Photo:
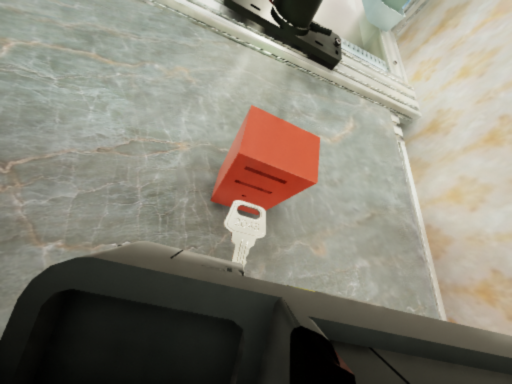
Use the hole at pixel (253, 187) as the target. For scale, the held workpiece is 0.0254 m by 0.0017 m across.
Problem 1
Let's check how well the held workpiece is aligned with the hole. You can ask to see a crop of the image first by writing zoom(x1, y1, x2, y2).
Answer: zoom(150, 150, 330, 330)
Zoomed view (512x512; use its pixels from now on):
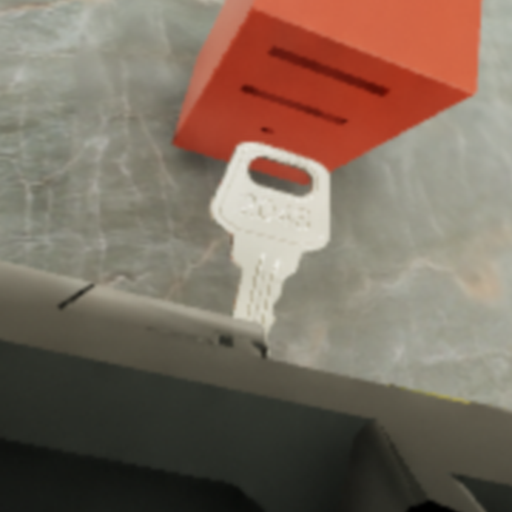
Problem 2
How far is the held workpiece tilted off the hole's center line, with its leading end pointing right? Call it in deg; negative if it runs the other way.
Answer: -0.1
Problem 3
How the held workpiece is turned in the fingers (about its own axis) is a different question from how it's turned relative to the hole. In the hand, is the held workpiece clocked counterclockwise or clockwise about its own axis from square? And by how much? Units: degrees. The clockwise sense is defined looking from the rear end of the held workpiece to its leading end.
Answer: 12.2° clockwise
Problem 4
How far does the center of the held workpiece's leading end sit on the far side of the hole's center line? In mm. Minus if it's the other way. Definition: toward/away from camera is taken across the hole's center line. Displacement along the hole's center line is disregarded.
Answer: -13.4
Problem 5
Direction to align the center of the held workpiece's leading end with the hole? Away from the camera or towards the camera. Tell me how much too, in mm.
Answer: 13.4 mm away
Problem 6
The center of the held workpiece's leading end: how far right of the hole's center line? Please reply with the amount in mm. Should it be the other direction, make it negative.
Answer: 0.2
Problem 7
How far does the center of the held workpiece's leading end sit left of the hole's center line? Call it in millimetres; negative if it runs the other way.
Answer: -0.2
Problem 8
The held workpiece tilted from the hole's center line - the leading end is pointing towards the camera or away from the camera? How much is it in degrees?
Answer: 0.0°
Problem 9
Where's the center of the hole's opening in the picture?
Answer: (294, 105)
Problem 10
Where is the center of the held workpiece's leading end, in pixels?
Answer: (285, 152)
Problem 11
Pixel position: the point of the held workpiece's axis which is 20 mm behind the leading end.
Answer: (266, 247)
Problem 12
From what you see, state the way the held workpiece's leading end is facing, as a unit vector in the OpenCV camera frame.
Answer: [0.18, -0.90, 0.40]
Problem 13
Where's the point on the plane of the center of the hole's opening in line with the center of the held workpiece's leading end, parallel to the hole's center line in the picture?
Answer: (300, 81)
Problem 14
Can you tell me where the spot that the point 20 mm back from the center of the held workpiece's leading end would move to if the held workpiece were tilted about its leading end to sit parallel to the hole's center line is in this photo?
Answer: (265, 247)
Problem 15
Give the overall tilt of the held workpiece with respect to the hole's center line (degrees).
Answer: 0.1
